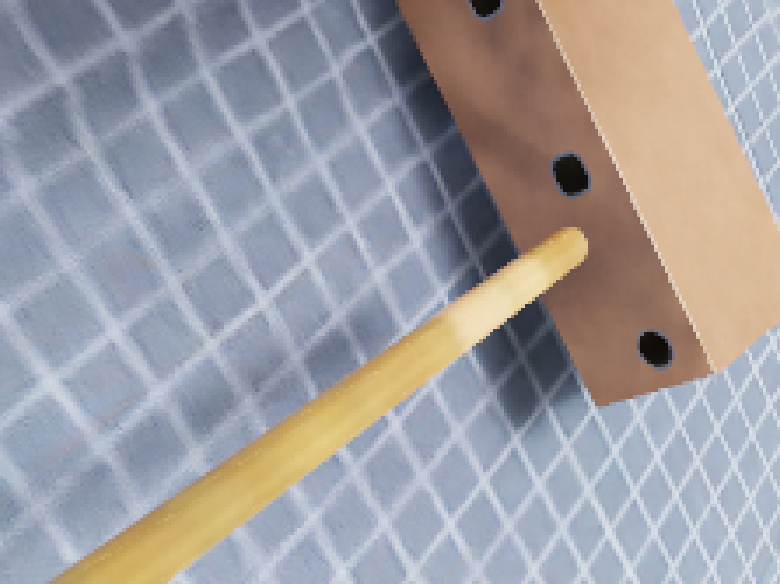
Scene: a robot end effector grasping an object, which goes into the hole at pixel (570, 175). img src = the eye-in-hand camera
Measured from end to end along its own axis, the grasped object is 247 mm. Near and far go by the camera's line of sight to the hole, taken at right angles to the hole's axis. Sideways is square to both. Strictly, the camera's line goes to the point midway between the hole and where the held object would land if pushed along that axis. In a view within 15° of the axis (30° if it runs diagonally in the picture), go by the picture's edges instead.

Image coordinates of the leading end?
(573, 242)
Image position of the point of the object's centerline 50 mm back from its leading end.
(454, 329)
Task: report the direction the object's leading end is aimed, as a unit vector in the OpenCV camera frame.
[0.27, -0.26, 0.93]
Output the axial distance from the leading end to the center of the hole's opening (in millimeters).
20.8 mm
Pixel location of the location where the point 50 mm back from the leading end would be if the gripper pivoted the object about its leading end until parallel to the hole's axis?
(384, 352)
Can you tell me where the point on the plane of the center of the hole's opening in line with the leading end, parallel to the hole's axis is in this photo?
(634, 207)
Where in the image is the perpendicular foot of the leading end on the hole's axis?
(506, 207)
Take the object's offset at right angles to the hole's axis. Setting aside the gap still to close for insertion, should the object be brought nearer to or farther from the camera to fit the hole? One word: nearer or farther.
farther
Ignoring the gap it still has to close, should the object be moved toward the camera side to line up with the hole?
No
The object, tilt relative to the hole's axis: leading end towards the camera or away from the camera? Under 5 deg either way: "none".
Away
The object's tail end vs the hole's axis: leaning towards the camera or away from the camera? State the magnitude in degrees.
Towards, 16 deg
